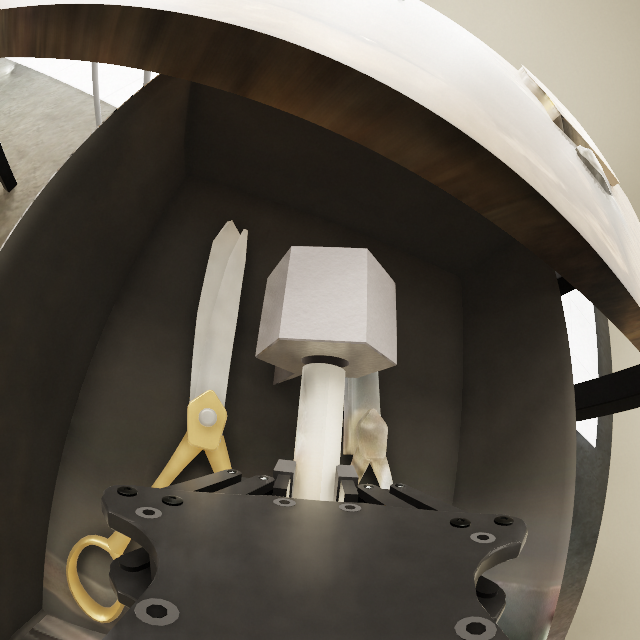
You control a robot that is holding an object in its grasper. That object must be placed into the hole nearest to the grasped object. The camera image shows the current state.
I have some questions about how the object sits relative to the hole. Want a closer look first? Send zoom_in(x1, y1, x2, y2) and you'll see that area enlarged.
zoom_in(200, 300, 420, 520)
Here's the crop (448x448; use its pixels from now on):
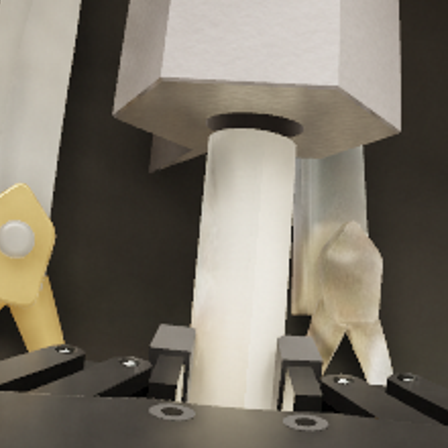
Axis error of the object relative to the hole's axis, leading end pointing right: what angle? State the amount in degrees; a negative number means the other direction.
0
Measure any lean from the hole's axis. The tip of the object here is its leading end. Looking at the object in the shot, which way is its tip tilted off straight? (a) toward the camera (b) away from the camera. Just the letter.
b
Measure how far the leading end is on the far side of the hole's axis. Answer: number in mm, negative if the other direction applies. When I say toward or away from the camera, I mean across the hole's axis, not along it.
-2.5
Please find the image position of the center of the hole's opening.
(254, 127)
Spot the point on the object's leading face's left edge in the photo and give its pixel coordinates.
(209, 138)
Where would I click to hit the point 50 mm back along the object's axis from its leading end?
(232, 384)
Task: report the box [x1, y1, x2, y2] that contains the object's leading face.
[209, 128, 296, 154]
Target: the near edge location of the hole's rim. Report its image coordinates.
(255, 112)
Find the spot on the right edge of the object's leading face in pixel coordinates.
(296, 145)
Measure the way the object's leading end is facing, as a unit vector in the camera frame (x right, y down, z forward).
[0.08, -0.90, 0.44]
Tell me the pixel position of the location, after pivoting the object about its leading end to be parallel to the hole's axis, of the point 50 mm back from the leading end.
(234, 383)
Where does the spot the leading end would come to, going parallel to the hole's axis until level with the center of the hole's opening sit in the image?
(254, 123)
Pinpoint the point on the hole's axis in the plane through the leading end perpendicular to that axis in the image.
(253, 145)
